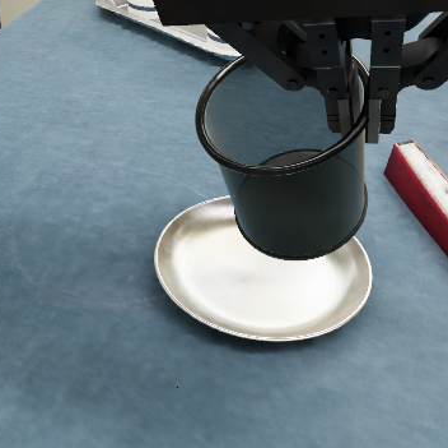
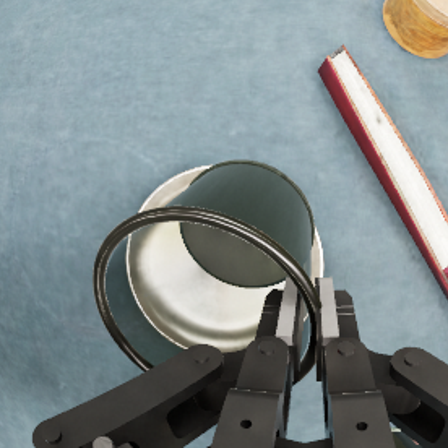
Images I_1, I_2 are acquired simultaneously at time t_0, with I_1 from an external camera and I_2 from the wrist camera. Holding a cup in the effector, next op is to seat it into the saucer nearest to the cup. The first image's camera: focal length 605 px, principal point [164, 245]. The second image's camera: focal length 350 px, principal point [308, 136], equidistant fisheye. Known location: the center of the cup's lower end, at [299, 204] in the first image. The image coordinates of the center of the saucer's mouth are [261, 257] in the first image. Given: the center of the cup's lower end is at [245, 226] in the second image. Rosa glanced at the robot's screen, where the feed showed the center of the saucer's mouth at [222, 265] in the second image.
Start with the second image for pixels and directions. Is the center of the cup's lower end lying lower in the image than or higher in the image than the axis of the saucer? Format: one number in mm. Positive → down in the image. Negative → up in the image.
-27.1

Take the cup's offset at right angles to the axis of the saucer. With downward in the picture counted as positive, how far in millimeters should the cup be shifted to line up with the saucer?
+27.1 mm

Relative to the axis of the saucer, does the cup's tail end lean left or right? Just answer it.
left

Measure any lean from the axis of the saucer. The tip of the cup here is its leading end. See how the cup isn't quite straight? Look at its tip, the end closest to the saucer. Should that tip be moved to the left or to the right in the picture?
Left

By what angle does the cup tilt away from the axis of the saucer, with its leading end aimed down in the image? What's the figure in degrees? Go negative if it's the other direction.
-23

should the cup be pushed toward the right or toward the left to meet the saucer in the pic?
toward the left

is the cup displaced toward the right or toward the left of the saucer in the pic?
toward the right
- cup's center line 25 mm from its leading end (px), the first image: [294, 181]
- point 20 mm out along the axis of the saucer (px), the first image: [265, 233]
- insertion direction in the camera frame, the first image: [-0.02, 0.76, 0.65]
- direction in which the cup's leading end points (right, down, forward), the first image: [0.30, 0.50, 0.81]
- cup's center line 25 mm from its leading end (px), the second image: [235, 243]
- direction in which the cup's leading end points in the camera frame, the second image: [0.04, -0.13, 0.99]
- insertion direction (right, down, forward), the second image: [-0.18, 0.26, 0.95]
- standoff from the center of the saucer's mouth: 28.6 mm
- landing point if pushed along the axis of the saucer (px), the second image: [245, 226]
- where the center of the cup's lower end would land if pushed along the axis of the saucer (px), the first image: [292, 238]
